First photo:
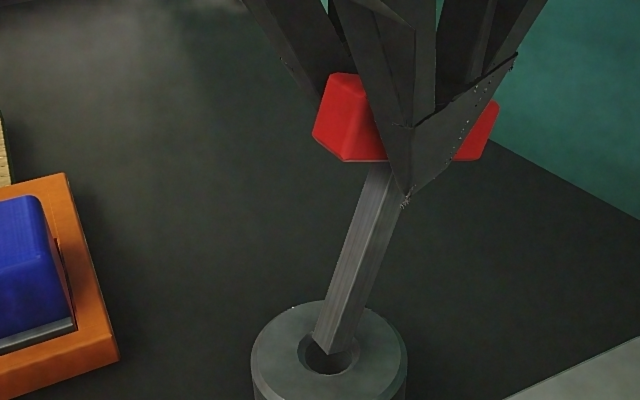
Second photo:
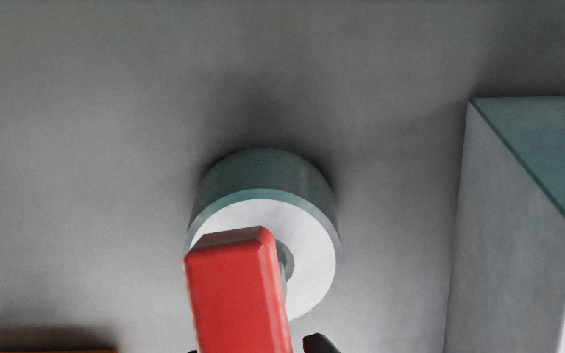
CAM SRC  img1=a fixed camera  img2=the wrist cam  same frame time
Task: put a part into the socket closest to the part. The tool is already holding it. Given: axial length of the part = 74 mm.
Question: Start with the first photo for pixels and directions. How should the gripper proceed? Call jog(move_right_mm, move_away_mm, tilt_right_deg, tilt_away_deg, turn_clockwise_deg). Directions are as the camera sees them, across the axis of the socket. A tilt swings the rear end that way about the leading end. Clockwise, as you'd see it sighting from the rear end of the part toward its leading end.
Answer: jog(-0.3, 2.4, -17, -10, 0)
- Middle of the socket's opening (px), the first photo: (328, 350)
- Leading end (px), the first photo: (329, 344)
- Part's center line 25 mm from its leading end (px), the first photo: (357, 268)
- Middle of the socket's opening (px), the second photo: (262, 264)
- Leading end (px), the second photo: (270, 277)
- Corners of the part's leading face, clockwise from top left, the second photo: (253, 265), (282, 260), (287, 289), (258, 294)
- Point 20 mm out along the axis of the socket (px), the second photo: (260, 308)
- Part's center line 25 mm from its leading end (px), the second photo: (265, 303)
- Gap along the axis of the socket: 5 mm
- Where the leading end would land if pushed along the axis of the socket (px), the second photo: (270, 266)
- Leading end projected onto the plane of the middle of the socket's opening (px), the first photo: (330, 357)
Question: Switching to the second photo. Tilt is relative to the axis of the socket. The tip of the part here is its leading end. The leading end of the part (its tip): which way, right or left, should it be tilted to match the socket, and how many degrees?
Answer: Left, 3°
